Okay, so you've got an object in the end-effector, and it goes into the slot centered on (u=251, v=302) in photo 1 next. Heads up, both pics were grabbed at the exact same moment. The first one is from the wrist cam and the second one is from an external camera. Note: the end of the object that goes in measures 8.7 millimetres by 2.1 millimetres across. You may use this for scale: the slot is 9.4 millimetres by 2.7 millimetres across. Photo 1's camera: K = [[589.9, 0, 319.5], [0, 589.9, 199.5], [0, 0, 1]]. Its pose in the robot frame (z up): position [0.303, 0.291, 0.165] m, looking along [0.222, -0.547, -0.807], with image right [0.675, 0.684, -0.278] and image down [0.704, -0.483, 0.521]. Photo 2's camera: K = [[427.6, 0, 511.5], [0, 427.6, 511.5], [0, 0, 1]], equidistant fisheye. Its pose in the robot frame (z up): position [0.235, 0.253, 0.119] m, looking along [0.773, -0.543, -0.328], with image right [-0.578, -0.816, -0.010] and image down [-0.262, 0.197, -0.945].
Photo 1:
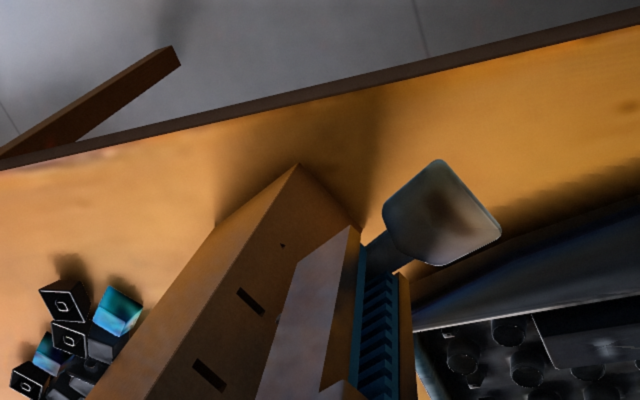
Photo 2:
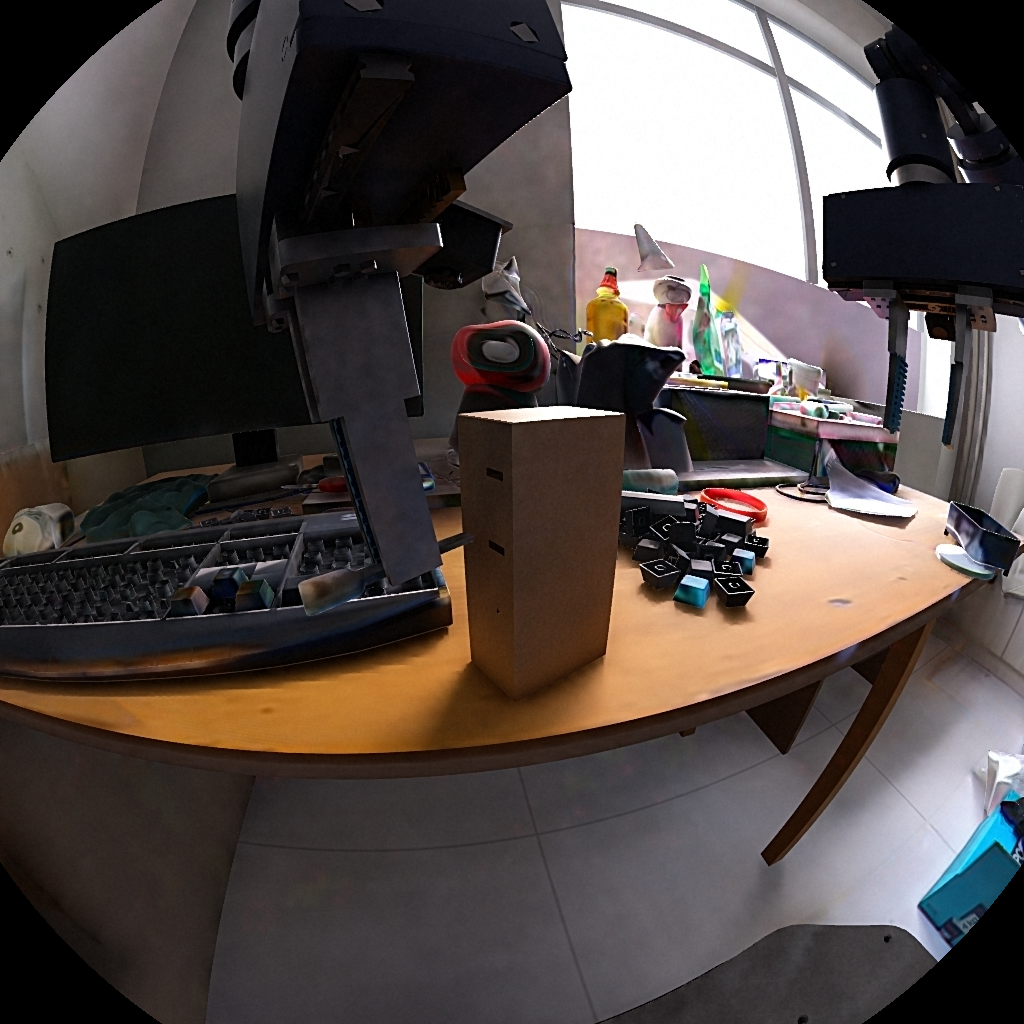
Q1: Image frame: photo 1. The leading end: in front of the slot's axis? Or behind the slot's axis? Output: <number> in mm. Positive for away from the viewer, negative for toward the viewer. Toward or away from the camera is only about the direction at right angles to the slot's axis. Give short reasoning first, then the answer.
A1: Photo 1: leading end at [282, 326], slot at [251, 302]
Photo 2: leading end at [471, 535], slot at [496, 547]
Let g be the gap along the axis, d the offset away from photo 1's camera, and s the offset downward in photo 1
s ≈ 9.2 mm
In photo 1 it looks 3.6 mm out along the axis: 0.72 g + 0.69 d - 0.03 s = 3.6
In photo 2 it looks -6.3 mm across the axis (down is positive): 0.63 d - 0.78 s = -6.3
Solving: g = 4.1 mm, d = 1.4 mm
Final answer: 1.4
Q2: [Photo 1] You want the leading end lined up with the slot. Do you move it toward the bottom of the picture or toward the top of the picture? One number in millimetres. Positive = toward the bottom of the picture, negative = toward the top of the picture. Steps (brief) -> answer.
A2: Leading end at [282, 326], slot at [251, 302]
Gap along the axis ≈ 4.0 mm
Pushed straight in, it lands at [272, 331]
Its miss has a component of 36.1 px toward the bottom of the picture
Scale that way ≈ 3.94 px/mm
Offset = 36.1 / 3.94 = 9.2 mm
Final answer: -9.2
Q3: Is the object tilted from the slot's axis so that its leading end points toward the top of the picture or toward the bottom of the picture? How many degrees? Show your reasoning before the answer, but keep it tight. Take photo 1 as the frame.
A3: Leading end at [282, 326]
50 mm back along its center line: [438, 221]
If it were straight, that would be at [439, 237]
The difference has a component of 14.3 px toward the top of the picture
At about 4.83 px/mm, that's 14.3 / 4.83 = 3.0 mm
Its rear end leans asin(3.0 / 50) = 3° that way, so its leading end points toward the bottom of the picture
Final answer: 3° down
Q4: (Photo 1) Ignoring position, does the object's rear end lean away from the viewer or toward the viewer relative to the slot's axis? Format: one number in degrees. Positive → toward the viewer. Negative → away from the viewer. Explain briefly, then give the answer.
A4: If it were straight, the object would be seen about 47° from end-on
It's seen about 52° from end-on
Its rear end leans 52 - 47 = 5° away from the viewer, so its leading end points toward the viewer
Final answer: -5
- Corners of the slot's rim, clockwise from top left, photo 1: [240, 286], [265, 310], [261, 318], [236, 293]
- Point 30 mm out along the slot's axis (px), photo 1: [332, 251]
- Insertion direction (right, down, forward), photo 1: [-0.68, 0.48, 0.55]
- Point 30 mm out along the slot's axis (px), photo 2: [411, 571]
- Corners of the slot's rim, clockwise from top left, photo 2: [488, 539], [504, 548], [504, 556], [488, 546]
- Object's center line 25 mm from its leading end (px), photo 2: [404, 560]
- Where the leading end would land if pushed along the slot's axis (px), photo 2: [481, 532]
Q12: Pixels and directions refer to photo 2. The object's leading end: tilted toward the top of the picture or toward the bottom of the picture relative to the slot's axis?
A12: Up
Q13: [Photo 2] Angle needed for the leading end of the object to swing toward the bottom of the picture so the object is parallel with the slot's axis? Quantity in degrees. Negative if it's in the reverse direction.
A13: 6
